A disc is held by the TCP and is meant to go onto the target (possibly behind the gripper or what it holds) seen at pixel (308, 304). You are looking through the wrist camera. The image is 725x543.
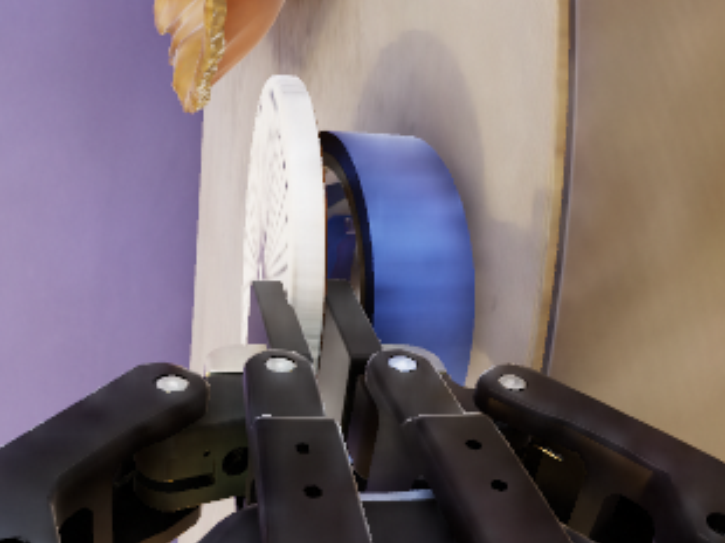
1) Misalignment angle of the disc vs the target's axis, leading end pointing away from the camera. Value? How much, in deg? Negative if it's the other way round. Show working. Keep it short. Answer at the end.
If it were straight, the disc would be seen about 74° from end-on
It's seen about 81° from end-on
Its rear end leans 81 - 74 = 7° away from the camera, so its leading end points towards the camera
Final answer: -7

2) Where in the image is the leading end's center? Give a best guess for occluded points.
[290, 274]

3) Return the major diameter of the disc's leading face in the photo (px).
395 px

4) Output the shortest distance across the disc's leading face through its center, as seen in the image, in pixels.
63 px

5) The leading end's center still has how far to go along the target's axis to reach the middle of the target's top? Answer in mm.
6.6 mm

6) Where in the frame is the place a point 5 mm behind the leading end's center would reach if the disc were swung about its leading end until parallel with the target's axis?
[272, 274]

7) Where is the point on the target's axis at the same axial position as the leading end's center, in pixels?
[285, 304]

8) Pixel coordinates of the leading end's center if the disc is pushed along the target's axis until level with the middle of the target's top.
[313, 275]

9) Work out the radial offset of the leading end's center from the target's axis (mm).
9.0 mm
